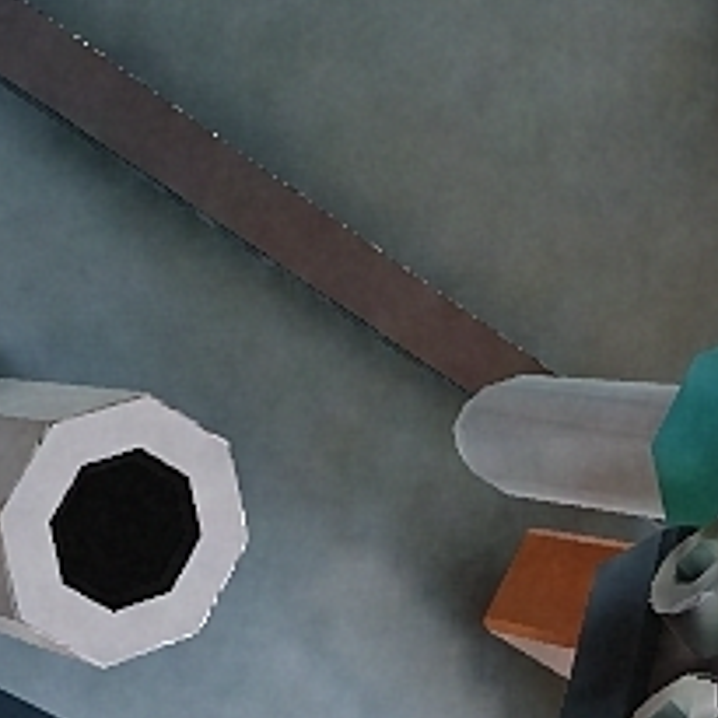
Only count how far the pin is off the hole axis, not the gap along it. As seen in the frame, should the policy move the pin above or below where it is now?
Below
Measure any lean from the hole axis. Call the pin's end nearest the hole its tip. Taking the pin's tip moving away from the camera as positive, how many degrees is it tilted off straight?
4°
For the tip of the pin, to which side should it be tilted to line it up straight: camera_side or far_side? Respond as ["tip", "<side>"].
["tip", "camera_side"]
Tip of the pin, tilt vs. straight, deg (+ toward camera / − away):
-4°
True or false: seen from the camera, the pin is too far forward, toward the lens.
False
